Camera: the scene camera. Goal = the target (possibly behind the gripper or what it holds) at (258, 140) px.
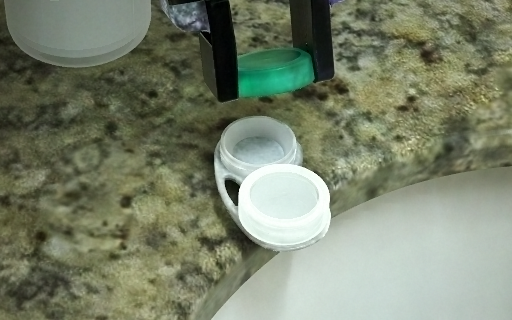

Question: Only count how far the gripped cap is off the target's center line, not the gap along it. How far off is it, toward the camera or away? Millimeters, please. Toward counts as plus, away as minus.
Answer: -2.5 mm

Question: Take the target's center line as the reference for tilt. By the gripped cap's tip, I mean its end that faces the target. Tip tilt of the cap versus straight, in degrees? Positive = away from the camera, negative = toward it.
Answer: -26°

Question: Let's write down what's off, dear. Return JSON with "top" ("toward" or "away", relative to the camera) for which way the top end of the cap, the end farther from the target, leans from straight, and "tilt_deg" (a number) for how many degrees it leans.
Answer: {"top": "away", "tilt_deg": 26}

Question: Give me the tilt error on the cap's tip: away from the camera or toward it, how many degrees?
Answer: Toward the camera, 26°

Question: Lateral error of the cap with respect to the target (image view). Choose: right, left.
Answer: Right

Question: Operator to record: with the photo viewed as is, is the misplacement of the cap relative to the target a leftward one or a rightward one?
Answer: Rightward

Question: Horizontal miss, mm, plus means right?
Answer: 3.8 mm

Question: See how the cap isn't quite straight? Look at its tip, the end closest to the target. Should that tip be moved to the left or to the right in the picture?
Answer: Left
